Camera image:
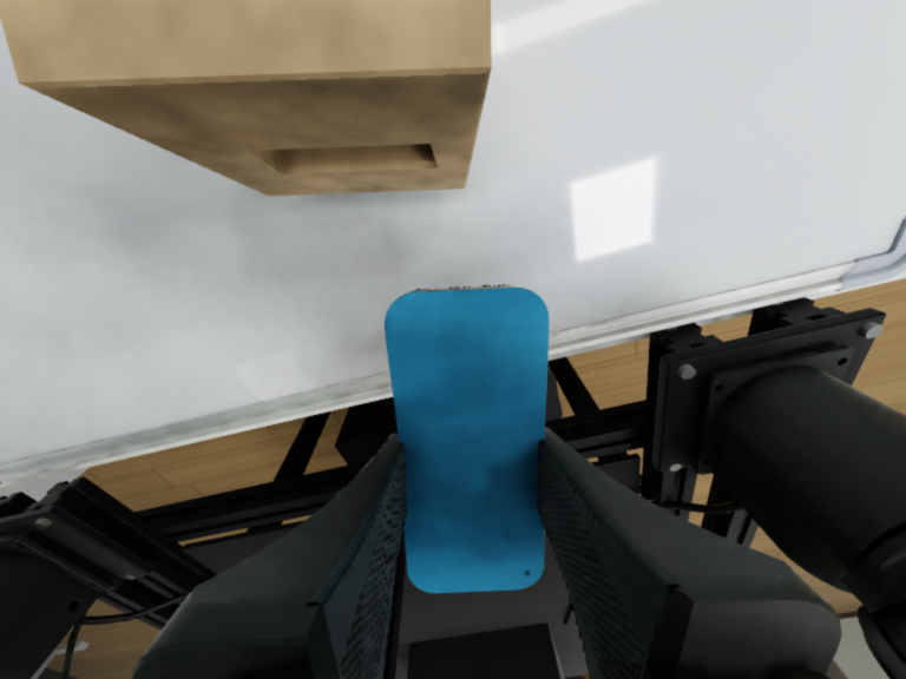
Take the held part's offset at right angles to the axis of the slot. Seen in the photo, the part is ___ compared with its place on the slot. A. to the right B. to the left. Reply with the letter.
A

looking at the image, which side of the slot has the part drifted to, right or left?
right

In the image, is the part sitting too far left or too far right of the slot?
Right

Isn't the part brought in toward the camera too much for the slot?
Yes
